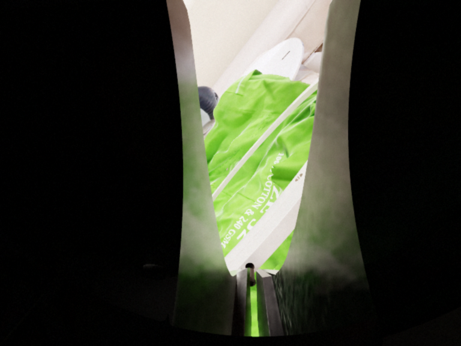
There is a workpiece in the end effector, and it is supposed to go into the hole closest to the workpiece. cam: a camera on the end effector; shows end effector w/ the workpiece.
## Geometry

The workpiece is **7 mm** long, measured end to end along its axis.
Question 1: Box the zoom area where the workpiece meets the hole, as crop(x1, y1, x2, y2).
crop(190, 230, 290, 330)
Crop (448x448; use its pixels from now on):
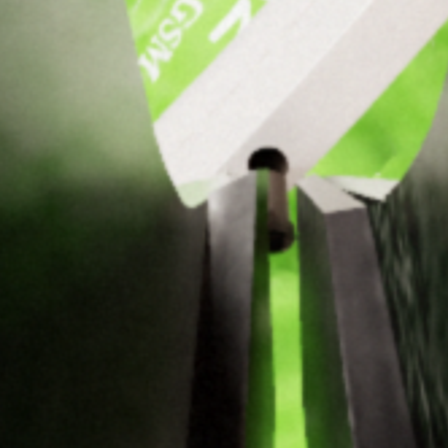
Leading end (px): (267, 183)
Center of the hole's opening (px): (268, 165)
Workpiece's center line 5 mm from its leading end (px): (270, 225)
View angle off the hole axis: 31°
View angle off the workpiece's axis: 54°
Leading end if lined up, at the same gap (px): (268, 176)
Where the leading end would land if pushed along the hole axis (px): (266, 172)

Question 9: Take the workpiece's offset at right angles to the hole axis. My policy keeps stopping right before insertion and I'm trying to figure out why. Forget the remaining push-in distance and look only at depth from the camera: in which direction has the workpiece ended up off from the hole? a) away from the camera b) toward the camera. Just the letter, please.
a

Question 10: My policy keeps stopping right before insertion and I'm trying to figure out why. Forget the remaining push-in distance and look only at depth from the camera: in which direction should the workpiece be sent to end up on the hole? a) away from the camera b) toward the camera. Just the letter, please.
b

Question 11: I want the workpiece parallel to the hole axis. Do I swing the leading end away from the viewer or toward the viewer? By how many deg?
Away, 22°
